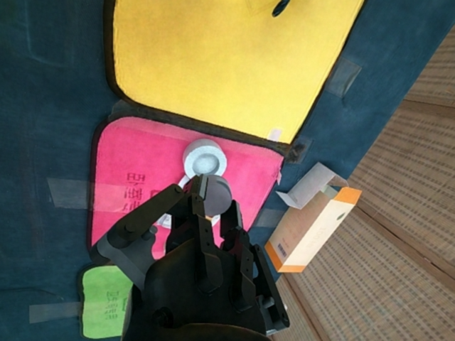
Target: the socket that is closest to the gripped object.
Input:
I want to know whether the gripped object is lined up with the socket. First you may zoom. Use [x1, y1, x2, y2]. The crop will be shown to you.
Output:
[140, 100, 260, 220]
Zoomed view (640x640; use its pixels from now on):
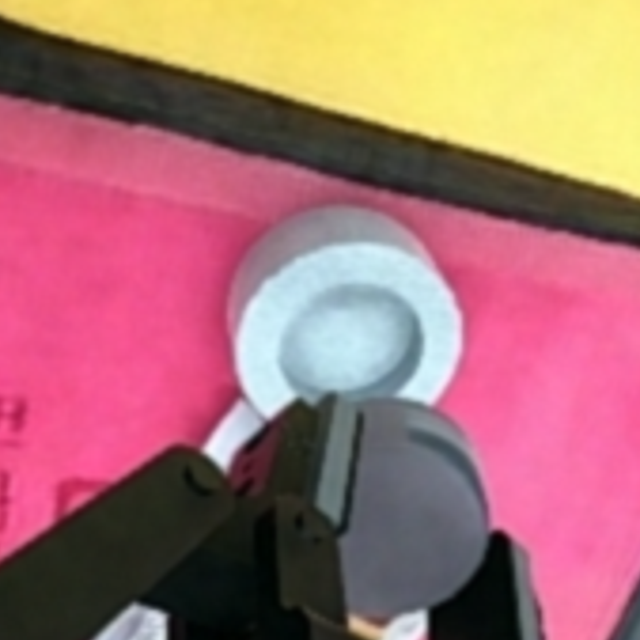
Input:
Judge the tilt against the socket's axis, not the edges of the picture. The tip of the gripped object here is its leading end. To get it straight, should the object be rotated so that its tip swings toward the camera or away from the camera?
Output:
Toward the camera
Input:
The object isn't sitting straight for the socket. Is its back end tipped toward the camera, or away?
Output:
Toward
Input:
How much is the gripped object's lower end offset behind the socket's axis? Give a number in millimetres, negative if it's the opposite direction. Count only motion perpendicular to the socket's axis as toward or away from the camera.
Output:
-13.1
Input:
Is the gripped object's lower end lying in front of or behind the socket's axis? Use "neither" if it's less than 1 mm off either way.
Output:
in front
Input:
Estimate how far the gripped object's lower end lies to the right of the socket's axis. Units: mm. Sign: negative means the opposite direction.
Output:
-3.5
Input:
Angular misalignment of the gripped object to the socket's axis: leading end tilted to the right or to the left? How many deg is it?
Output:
right, 8°
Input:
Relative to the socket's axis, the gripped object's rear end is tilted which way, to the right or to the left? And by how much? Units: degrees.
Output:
left, 8°
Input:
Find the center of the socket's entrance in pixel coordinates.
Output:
(352, 349)
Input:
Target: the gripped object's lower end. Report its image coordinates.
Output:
(385, 482)
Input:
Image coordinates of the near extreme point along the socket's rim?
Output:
(329, 287)
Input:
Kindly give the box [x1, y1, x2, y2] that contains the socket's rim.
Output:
[278, 283, 423, 412]
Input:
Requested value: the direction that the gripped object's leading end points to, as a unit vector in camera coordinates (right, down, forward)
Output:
[-0.11, -0.41, 0.91]
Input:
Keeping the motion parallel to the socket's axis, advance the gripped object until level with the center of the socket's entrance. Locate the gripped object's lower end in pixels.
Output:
(325, 314)
